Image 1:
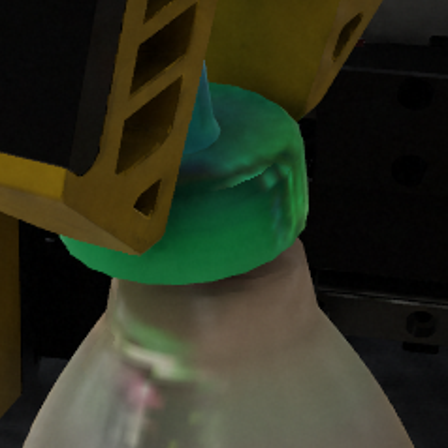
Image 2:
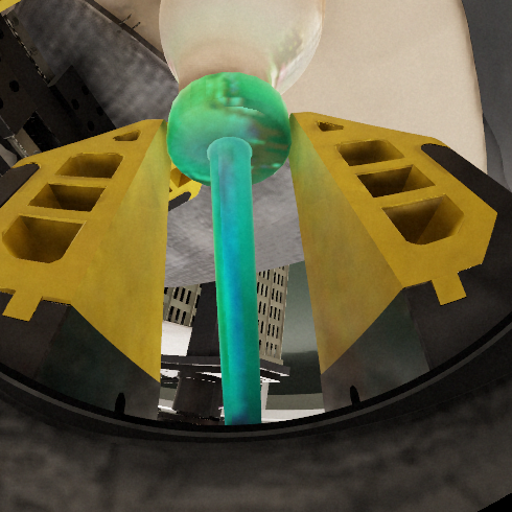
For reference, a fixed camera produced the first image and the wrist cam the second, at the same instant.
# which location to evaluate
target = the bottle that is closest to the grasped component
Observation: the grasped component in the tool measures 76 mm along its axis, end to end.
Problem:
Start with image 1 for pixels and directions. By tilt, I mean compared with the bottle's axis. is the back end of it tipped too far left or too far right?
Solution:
left
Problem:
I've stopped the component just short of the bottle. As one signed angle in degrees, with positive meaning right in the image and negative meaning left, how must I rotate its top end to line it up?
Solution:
2.1°
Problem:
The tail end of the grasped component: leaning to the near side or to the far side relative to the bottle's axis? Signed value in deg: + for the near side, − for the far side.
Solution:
10.2
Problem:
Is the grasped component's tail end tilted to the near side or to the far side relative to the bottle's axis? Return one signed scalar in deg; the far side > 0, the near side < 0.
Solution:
-10.2
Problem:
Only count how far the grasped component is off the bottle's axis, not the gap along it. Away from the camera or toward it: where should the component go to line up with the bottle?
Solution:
Away from it
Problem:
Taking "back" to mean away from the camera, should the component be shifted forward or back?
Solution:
back
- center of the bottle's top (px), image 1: (209,250)
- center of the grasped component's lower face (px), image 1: (182,219)
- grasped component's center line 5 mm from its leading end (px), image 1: (179,186)
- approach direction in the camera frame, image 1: [0.08, 0.92, 0.39]
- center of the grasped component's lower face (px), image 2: (228,119)
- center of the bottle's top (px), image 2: (220,101)
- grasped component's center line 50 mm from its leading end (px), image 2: (233,291)
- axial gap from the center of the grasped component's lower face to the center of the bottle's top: 5.0 mm
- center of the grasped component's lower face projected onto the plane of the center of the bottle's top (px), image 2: (231,107)
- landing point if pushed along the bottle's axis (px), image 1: (183,255)
